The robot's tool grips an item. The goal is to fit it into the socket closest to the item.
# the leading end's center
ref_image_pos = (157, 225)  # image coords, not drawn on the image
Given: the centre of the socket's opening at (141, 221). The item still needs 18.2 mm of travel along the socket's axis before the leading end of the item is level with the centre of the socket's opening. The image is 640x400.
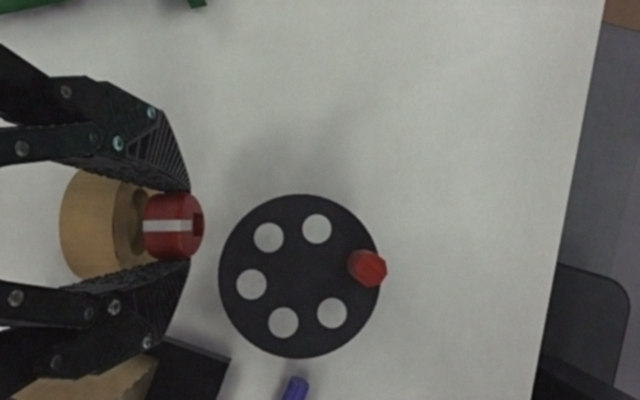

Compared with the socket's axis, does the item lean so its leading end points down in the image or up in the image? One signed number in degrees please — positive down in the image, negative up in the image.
1

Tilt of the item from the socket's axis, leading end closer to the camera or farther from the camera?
farther

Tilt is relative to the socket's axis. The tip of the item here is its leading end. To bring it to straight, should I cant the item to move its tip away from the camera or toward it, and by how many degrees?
Tip toward the camera, 6°

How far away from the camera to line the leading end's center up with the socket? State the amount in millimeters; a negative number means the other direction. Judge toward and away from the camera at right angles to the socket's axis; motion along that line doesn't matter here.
24.9

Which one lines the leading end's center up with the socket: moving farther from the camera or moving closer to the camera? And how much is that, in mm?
farther, 24.9 mm

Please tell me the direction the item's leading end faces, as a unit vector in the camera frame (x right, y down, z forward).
[-1.00, 0.02, 0.06]

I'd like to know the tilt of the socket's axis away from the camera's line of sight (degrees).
67 degrees

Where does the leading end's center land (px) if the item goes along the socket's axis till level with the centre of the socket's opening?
(120, 225)
